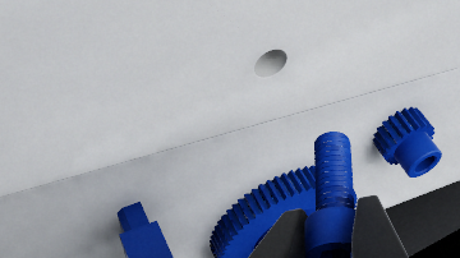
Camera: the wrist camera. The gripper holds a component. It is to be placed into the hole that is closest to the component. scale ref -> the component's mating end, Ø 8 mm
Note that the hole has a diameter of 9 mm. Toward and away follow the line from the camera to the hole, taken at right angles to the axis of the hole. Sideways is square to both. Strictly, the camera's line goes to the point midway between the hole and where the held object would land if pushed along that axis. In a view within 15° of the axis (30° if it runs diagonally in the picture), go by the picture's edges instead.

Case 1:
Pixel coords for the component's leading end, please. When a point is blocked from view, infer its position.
(332, 143)
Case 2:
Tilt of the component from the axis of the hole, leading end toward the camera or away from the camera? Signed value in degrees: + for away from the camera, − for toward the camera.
13.2
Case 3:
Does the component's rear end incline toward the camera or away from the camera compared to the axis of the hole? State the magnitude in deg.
toward, 13.2 degrees
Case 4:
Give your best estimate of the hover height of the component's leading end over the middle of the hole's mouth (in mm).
31.6 mm
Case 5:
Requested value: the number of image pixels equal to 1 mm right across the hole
4.0
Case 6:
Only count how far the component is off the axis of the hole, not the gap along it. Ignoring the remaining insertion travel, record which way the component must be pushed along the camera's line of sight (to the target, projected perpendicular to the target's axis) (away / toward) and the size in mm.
Away, 4.7 mm
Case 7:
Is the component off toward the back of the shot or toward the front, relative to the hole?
Toward the front
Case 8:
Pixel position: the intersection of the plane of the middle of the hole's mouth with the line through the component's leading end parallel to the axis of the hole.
(269, 50)
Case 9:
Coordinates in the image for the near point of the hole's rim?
(264, 54)
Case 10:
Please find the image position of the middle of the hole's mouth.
(270, 64)
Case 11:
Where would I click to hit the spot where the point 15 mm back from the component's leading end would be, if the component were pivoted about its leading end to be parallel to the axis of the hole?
(367, 194)
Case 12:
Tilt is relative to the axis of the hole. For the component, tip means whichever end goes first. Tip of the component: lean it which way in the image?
Left
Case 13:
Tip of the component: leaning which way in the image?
Right
